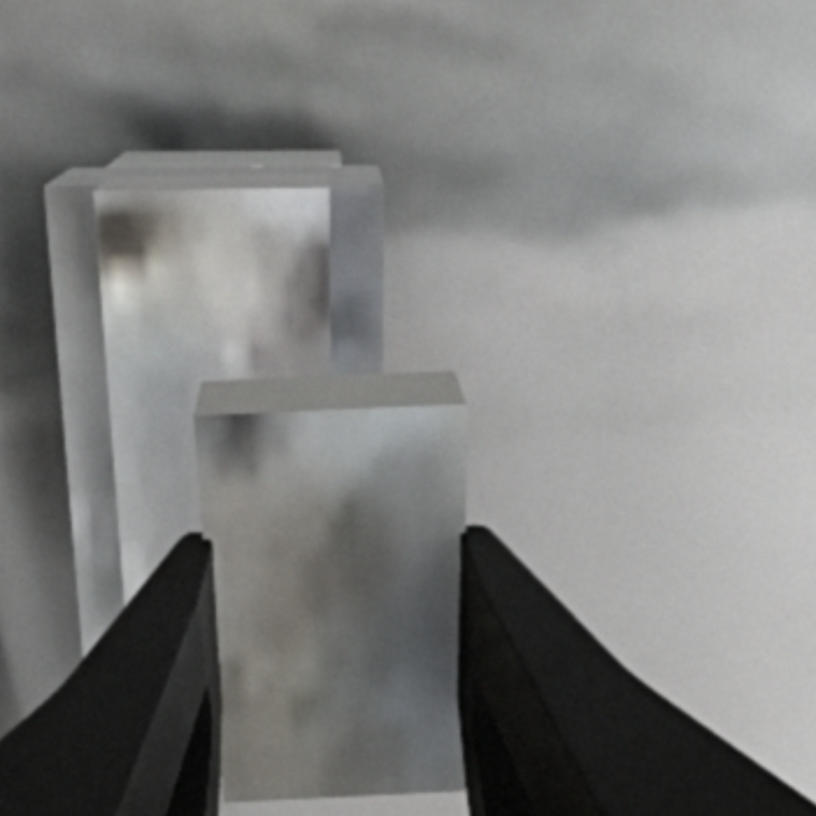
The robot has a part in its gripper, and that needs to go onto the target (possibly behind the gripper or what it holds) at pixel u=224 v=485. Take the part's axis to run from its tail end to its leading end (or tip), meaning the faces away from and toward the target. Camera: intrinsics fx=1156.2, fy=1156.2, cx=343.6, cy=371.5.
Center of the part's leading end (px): (335, 569)
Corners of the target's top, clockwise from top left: (91, 188), (330, 186), (337, 738), (133, 742)
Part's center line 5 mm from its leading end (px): (336, 593)
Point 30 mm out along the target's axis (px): (202, 596)
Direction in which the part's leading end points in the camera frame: [-0.03, -0.33, 0.94]
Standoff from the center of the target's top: 34 mm
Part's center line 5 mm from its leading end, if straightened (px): (336, 592)
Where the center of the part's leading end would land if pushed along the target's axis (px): (332, 448)

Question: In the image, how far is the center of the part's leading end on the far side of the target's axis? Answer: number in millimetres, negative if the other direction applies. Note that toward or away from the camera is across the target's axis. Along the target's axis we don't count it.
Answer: -7

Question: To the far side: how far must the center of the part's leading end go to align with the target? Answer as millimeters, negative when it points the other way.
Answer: 7

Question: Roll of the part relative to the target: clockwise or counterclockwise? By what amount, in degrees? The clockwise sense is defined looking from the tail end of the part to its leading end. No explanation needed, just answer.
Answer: Counterclockwise, 1 degree
